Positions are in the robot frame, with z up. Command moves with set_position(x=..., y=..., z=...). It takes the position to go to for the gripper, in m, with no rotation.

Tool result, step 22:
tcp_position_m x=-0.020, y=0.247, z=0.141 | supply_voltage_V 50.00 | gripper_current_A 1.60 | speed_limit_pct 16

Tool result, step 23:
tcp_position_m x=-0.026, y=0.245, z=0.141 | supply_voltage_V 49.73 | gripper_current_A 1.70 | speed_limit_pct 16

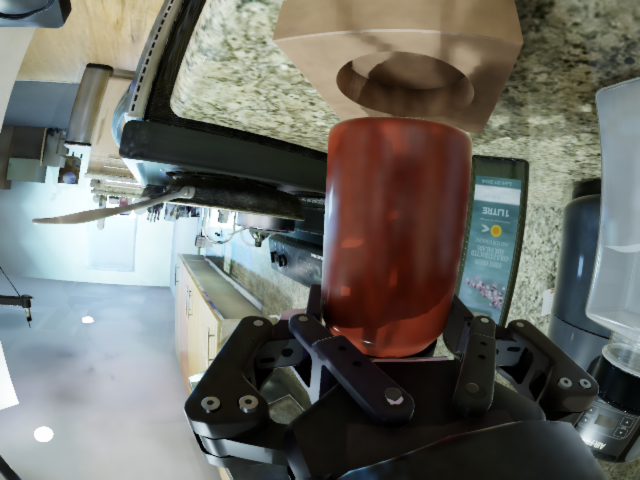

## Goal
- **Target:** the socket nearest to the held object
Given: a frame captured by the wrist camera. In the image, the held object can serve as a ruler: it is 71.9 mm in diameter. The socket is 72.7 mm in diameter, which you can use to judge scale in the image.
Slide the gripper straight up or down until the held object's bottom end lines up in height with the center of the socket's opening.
set_position(x=-0.026, y=0.245, z=0.118)

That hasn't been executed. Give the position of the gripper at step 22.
x=-0.020, y=0.247, z=0.141

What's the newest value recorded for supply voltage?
49.73 V
